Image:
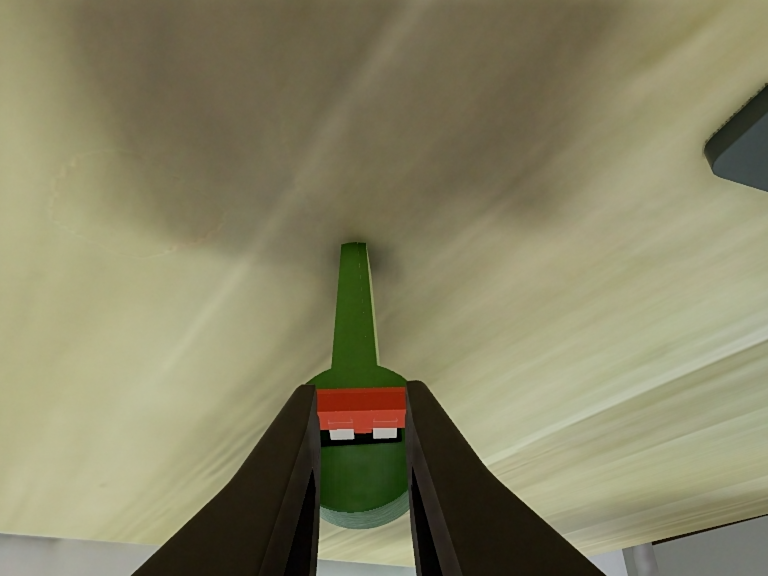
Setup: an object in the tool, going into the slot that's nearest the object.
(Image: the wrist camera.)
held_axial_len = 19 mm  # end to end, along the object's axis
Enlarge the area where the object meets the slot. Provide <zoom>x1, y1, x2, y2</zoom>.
<zoom>250, 320, 450, 520</zoom>
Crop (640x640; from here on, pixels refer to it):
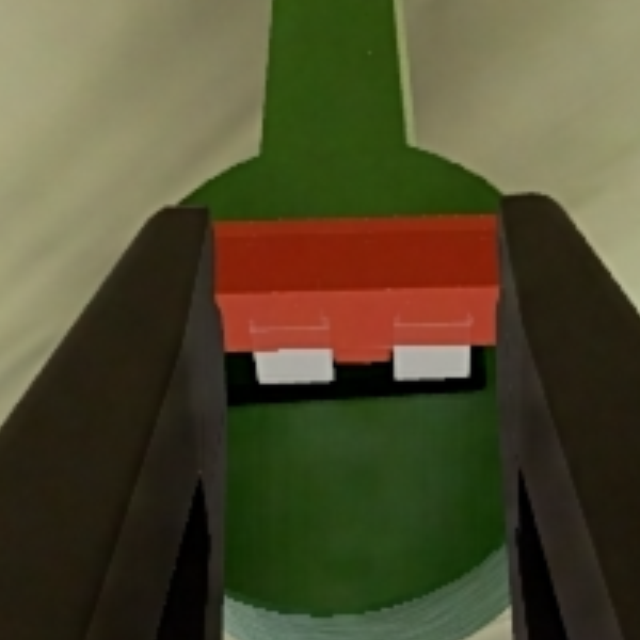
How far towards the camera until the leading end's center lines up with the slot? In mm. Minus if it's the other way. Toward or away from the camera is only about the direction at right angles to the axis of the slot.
-2.3
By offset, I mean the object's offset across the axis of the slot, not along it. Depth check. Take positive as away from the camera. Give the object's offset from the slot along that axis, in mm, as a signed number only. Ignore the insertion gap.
-2.3
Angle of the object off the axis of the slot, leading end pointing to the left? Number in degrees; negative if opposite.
5
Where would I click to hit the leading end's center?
(364, 376)
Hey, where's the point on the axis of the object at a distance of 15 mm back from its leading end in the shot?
(358, 283)
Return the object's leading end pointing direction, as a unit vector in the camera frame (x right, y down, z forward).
[-0.01, 0.56, 0.83]
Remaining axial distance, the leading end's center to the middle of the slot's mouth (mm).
1.1 mm
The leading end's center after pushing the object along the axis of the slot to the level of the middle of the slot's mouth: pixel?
(365, 382)
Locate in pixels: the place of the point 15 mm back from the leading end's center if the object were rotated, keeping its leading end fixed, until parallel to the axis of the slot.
(337, 285)
